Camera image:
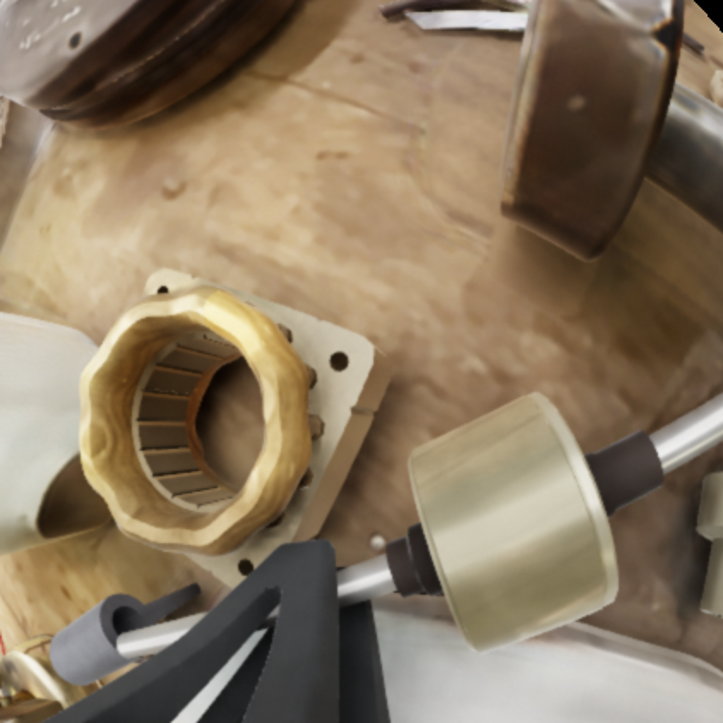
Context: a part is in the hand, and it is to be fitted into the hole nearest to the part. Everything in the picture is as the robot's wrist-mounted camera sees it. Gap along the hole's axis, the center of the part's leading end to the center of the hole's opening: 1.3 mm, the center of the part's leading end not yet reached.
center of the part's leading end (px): x=124, y=646
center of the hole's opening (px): x=129, y=624
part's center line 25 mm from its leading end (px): x=185, y=632
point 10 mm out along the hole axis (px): x=148, y=613
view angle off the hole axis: 42.0 degrees
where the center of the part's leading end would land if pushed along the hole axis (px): x=122, y=647

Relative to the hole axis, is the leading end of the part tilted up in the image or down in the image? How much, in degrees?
11.5 degrees up

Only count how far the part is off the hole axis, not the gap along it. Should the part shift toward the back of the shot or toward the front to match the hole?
Toward the back

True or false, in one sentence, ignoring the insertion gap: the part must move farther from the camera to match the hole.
True, it must move farther from the camera.

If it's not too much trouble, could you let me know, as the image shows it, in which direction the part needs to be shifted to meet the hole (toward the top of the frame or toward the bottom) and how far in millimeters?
Toward the top of the frame, 4.9 mm
